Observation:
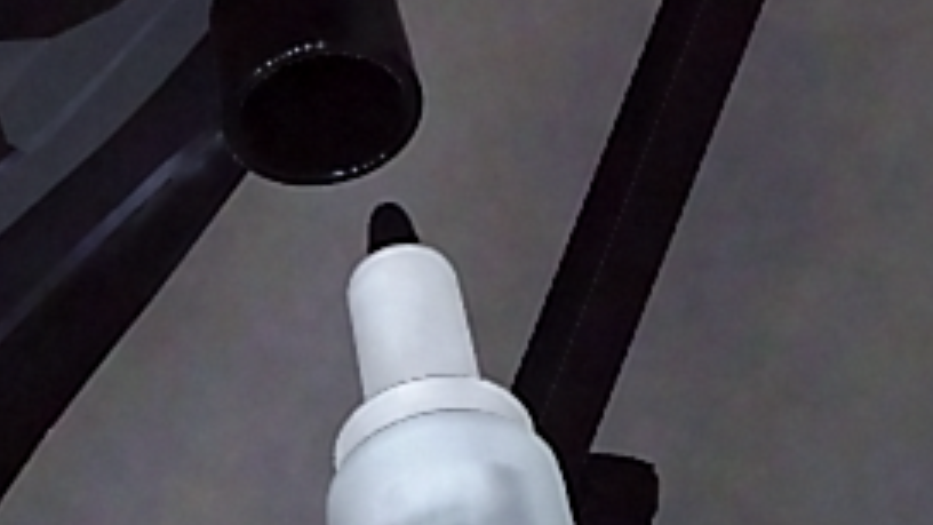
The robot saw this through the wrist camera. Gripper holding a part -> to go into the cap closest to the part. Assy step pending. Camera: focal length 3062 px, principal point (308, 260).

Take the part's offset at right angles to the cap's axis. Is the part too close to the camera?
No.
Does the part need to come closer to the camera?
Yes.
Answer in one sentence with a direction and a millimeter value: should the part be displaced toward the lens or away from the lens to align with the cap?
It should be displaced 2.5 mm toward the lens.
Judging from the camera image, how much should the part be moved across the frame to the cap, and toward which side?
2.9 mm toward the left
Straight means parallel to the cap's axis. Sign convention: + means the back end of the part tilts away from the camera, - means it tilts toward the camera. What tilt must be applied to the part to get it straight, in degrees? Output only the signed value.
+5
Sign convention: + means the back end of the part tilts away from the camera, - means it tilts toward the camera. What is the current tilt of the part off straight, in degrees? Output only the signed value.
-5
